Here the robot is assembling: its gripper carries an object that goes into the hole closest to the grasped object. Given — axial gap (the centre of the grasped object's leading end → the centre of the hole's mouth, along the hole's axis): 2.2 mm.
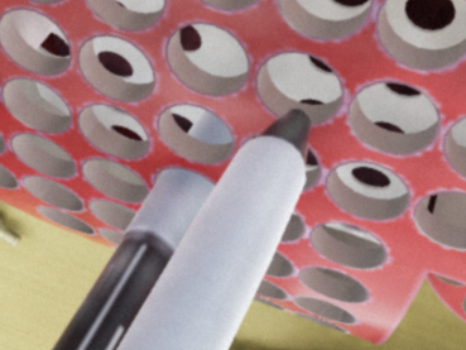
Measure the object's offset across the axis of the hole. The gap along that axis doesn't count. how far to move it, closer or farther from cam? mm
closer, 2.9 mm
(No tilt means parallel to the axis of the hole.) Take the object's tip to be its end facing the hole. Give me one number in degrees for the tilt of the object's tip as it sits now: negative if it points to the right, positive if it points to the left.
-3°
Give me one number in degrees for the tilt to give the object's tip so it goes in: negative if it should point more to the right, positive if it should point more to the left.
+3°
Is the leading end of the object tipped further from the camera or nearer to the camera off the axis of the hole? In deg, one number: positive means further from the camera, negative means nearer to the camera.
+2
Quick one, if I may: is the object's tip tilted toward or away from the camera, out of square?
Away
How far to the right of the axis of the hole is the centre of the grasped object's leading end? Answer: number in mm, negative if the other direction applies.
+1.8
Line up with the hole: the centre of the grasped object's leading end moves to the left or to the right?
Left
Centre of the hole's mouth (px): [298, 88]
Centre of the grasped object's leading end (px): [299, 115]
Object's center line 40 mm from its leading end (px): [196, 306]
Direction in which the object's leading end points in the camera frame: [0.38, -0.50, 0.78]
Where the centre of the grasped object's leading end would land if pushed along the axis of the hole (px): [303, 106]
